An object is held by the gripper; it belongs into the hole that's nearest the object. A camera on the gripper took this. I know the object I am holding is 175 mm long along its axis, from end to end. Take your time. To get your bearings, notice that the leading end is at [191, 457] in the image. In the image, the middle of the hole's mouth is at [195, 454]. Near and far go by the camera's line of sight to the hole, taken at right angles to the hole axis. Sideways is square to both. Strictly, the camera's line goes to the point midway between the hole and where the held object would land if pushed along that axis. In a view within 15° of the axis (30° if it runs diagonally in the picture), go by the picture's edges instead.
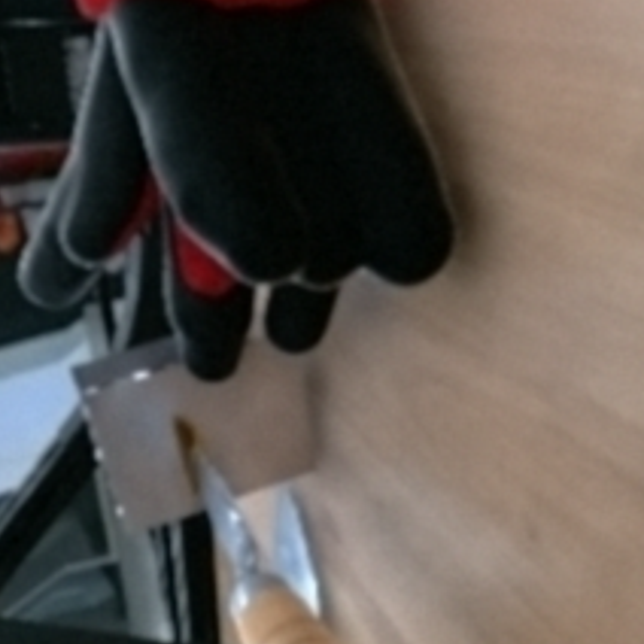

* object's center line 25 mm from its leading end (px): [214, 492]
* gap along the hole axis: 2.0 mm
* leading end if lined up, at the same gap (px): [197, 457]
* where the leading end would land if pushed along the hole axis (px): [189, 454]
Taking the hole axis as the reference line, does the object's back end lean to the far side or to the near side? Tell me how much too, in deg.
3° to the near side
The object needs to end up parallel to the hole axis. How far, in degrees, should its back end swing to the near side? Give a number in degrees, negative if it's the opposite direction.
-3
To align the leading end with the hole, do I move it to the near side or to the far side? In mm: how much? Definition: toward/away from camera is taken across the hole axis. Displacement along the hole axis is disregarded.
1.1 mm to the far side
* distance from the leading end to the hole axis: 1.7 mm
